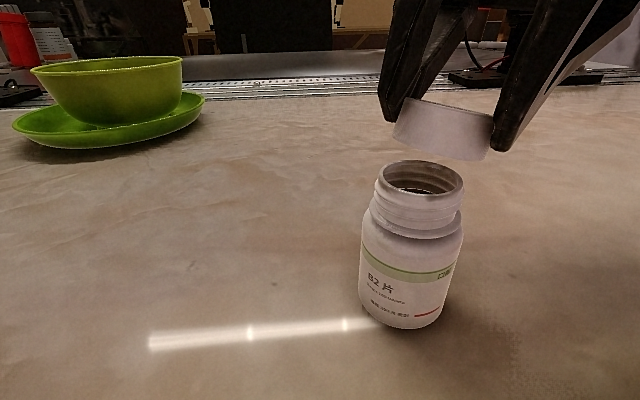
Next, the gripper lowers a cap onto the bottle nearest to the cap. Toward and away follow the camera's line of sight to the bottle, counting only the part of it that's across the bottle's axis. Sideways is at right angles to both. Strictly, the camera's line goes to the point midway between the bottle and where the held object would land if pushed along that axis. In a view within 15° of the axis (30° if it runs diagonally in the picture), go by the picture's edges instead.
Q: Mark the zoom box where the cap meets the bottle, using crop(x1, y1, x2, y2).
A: crop(330, 30, 530, 230)
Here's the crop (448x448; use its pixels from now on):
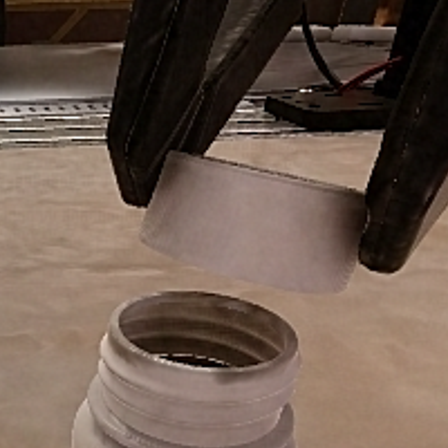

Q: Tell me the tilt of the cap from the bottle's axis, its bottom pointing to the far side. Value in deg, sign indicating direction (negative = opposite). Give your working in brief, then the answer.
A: If it were straight, the cap would be seen about 70° from end-on
It's seen about 82° from end-on
Its back end leans 82 - 70 = 12° to the far side, so its bottom points to the near side
=> -12

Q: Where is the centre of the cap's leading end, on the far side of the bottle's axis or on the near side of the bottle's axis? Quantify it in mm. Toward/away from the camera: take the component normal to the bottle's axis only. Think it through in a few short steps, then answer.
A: Bottom at (237, 261), bottle at (200, 326)
Gap along the axis ≈ 4.6 mm
Pushed straight on, it lands at (230, 294)
Its miss has a component of 35.1 px to the far side
Scale that way ≈ 3.28 px/mm
Offset = 35.1 / 3.28 = 10.7 mm
=> far side, 10.7 mm

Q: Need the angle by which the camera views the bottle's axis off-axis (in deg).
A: 64 degrees

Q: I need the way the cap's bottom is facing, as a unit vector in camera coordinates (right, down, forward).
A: [-0.19, 0.90, 0.40]

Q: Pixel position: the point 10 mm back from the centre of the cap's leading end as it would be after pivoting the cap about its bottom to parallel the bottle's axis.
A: (252, 183)
